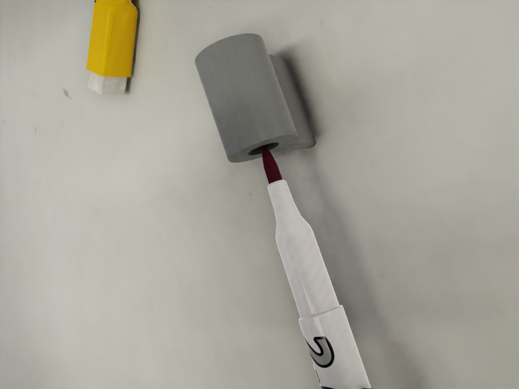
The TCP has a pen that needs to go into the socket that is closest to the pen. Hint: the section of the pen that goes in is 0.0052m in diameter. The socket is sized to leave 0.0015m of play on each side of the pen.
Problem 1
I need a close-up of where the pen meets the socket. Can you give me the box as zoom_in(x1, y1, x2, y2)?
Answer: zoom_in(200, 100, 360, 260)
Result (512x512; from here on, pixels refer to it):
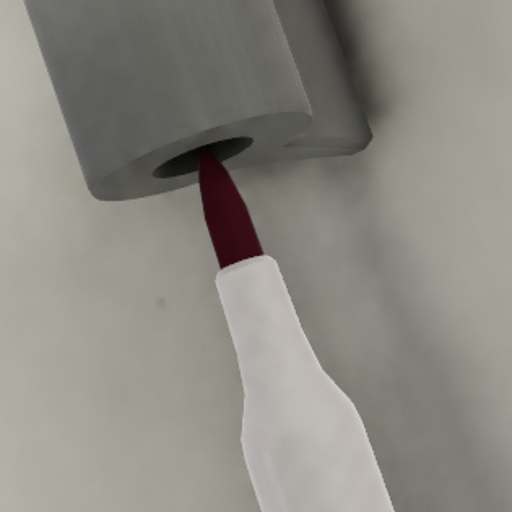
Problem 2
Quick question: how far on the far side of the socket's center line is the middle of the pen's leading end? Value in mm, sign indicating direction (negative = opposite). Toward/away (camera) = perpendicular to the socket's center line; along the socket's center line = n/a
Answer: -5
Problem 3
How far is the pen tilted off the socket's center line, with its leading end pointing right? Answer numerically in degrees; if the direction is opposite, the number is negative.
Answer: 1
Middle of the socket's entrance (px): (202, 157)
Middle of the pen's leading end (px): (203, 148)
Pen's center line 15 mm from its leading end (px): (269, 341)
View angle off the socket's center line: 78°
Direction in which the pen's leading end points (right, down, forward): [-0.31, -0.94, 0.14]
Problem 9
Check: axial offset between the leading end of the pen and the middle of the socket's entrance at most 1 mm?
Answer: Yes
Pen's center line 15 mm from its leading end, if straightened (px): (271, 340)
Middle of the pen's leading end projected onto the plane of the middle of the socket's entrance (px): (201, 142)
